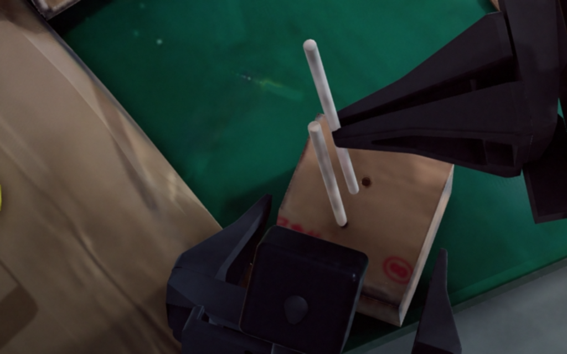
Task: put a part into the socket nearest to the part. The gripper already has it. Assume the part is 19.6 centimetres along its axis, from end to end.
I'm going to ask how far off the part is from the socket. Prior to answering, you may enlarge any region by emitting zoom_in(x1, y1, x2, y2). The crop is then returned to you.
zoom_in(300, 150, 400, 250)
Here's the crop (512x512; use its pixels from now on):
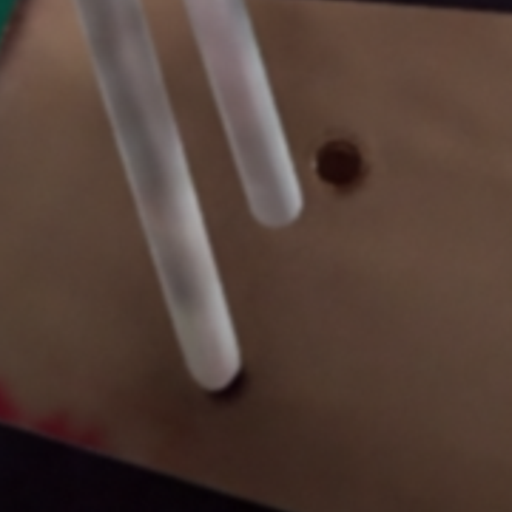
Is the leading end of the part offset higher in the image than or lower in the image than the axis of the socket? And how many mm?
lower, 6.9 mm
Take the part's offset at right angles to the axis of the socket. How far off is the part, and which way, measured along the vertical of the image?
6.9 mm toward the bottom
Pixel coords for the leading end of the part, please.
(276,204)
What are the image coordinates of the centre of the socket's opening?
(338,163)
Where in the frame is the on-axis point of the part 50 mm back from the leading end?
(232,61)
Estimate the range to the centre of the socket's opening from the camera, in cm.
63.5 cm
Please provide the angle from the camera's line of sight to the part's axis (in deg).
14.9 degrees
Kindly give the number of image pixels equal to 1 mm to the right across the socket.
10.7
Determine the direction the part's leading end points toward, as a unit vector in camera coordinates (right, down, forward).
[0.13, 0.25, 0.96]
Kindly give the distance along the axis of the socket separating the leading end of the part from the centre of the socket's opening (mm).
11.2 mm
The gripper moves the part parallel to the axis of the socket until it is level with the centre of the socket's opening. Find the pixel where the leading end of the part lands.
(277,235)
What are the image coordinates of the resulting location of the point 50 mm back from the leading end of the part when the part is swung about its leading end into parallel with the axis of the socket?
(271,54)
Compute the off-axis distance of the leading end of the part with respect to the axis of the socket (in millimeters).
9.0 mm
